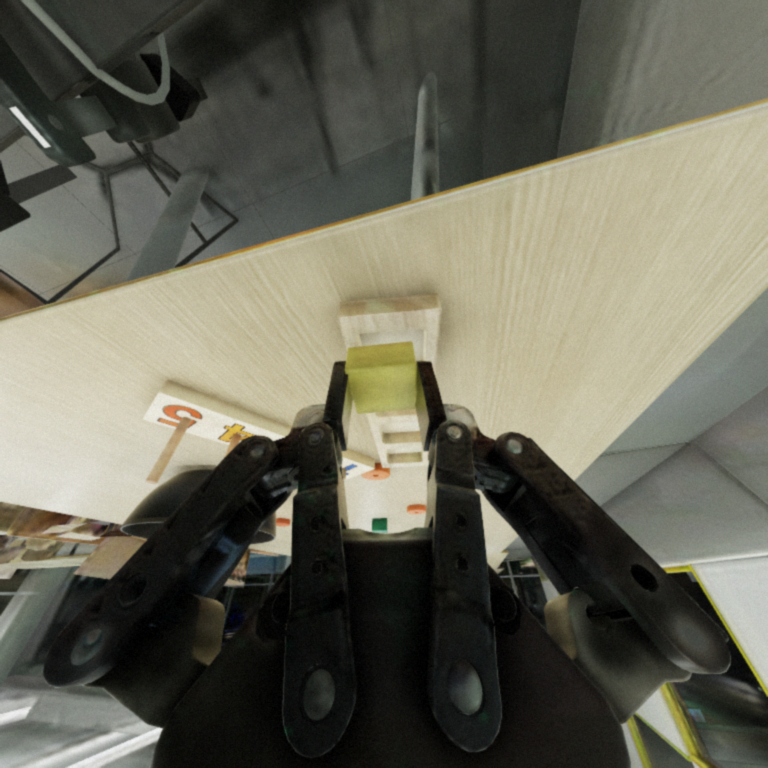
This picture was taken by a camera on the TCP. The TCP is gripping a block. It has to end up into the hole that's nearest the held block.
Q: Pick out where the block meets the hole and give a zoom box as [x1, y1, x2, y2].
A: [250, 210, 430, 390]
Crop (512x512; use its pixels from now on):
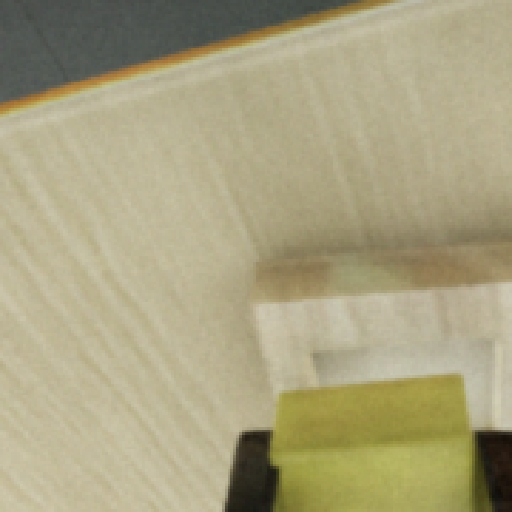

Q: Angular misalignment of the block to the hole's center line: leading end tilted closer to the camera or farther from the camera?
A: Farther

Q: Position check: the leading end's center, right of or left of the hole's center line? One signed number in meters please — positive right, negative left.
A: -0.0057

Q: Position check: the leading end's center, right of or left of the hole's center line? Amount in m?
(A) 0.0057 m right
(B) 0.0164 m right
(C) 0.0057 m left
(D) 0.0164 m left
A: C

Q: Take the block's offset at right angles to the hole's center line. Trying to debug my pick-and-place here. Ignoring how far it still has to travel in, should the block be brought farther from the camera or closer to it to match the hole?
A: Farther

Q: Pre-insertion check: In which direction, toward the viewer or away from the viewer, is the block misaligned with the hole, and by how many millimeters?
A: Toward the viewer, 14.0 mm

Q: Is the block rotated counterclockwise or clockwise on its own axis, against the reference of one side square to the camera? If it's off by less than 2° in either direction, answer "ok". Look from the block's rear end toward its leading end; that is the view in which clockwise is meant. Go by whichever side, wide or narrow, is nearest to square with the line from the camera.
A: Counterclockwise

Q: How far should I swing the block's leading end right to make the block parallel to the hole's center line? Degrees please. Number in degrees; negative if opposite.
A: 0

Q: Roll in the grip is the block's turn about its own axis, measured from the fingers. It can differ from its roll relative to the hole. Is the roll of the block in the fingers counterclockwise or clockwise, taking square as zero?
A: Counterclockwise

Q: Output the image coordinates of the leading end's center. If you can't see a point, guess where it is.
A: (379, 448)

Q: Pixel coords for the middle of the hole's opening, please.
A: (407, 414)

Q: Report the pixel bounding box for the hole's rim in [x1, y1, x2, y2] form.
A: [298, 335, 504, 478]

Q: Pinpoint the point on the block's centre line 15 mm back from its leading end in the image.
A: (380, 507)

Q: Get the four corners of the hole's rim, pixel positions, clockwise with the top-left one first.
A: (298, 353), (504, 335), (498, 466), (328, 478)

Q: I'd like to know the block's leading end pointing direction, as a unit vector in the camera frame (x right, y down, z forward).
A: [-0.02, -0.71, 0.71]

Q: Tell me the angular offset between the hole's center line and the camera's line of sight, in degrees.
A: 45°

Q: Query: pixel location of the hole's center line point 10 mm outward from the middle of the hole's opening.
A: (409, 449)

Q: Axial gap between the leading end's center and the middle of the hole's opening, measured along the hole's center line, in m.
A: 0.0218 m

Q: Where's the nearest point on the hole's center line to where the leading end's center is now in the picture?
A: (411, 494)

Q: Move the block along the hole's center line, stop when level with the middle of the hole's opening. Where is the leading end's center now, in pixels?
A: (377, 366)
